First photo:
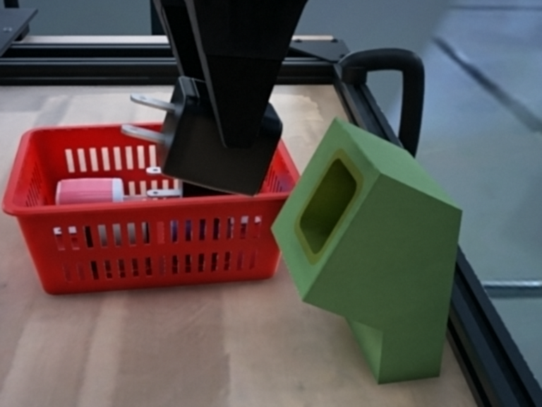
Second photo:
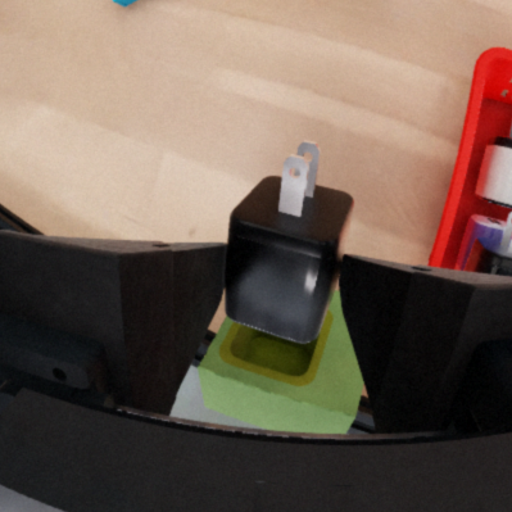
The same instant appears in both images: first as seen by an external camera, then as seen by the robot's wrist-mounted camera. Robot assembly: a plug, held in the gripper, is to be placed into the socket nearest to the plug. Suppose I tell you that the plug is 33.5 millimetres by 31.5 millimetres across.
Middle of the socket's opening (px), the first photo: (326, 205)
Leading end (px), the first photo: (265, 149)
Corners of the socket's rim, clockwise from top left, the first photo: (337, 154), (359, 186), (315, 259), (297, 222)
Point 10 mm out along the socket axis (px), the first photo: (306, 196)
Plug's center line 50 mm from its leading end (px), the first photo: (141, 116)
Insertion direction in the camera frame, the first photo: [0.86, 0.36, 0.36]
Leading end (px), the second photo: (282, 304)
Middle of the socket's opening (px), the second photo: (278, 334)
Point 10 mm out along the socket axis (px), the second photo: (280, 320)
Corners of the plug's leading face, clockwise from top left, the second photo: (258, 267), (334, 288), (311, 349), (222, 320)
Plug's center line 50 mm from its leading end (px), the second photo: (301, 168)
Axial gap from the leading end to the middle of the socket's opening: 0.034 m
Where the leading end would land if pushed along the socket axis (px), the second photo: (276, 355)
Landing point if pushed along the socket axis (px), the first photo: (337, 181)

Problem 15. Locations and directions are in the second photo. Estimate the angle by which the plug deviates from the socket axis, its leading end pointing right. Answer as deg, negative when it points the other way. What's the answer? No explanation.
-1.6

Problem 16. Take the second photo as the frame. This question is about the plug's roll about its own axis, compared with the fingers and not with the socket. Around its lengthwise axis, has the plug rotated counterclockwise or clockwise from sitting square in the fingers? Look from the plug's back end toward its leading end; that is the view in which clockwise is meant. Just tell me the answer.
Clockwise

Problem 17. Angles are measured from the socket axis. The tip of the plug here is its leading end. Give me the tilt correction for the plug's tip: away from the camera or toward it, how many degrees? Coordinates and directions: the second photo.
Away from the camera, 9.0°

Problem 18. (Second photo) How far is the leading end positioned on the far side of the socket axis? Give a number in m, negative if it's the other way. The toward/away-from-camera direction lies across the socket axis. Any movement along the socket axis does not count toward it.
-0.011

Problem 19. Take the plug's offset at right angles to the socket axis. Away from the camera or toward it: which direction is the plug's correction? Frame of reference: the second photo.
Away from the camera.
